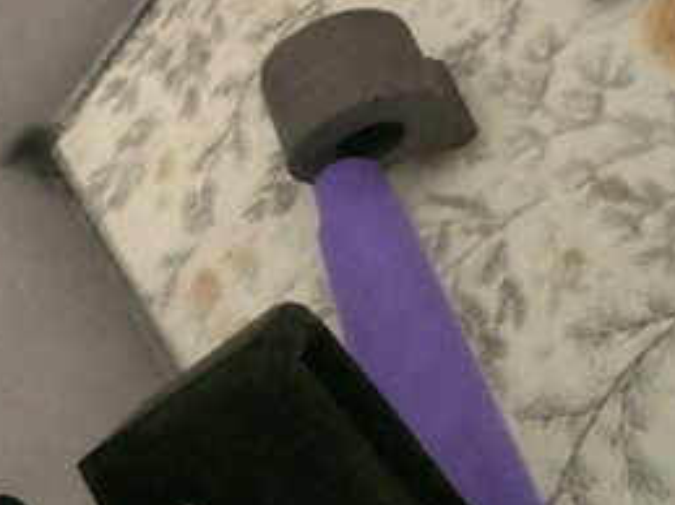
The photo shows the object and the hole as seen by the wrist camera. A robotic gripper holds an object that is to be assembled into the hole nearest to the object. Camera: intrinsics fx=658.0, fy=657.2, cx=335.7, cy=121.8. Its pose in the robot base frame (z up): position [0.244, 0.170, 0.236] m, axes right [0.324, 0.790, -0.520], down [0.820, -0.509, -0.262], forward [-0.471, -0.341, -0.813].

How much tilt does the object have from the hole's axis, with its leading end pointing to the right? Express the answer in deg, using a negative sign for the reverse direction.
0
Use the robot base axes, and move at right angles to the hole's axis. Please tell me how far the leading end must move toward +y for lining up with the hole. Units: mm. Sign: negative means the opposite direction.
12.5
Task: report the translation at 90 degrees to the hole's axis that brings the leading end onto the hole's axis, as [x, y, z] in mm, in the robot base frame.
[0.0, 12.5, -1.7]
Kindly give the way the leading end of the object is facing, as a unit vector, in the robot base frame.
[-0.94, -0.13, -0.32]
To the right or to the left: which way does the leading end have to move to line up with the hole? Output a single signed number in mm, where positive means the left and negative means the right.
-12.2
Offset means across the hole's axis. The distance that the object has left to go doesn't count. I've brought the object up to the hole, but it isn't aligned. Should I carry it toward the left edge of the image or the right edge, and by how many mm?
The right edge, 12.2 mm
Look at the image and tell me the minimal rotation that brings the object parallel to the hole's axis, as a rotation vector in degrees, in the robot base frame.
[0, 19, -7]
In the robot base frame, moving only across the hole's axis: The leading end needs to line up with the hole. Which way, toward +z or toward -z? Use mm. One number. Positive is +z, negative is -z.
-1.7
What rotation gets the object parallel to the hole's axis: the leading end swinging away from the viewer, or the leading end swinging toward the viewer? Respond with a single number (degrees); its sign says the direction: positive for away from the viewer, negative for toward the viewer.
-20
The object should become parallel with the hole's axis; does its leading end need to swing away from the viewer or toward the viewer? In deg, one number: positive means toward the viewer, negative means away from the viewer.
20
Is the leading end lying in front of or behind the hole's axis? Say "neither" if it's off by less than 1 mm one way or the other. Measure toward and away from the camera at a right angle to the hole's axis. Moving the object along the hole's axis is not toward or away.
behind
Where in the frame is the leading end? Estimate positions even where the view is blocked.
[347, 183]
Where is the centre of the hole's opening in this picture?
[370, 143]
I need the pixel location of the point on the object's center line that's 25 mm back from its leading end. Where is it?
[367, 238]
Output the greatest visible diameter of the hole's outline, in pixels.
78
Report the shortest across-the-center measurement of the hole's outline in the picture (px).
33
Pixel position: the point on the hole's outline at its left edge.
[334, 158]
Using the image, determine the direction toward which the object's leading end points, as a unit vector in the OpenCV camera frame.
[-0.24, -0.62, 0.75]
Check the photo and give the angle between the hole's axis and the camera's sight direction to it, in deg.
65
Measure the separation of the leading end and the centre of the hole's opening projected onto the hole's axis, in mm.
9.1
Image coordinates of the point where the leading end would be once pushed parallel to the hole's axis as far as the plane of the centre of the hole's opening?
[338, 160]
